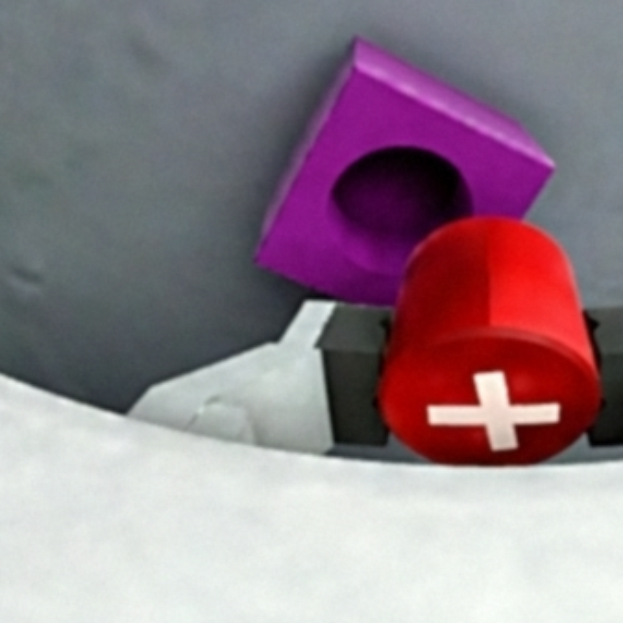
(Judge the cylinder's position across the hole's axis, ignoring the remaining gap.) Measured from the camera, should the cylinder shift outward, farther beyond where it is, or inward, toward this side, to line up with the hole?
Inward
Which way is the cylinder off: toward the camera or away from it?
Away from the camera, 6.3 mm.
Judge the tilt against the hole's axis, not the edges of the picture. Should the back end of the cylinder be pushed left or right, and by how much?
Right, 12°
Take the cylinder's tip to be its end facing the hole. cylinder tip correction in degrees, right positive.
-12
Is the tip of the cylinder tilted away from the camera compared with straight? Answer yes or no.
yes
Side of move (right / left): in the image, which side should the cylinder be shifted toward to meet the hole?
Left
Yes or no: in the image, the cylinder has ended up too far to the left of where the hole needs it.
No
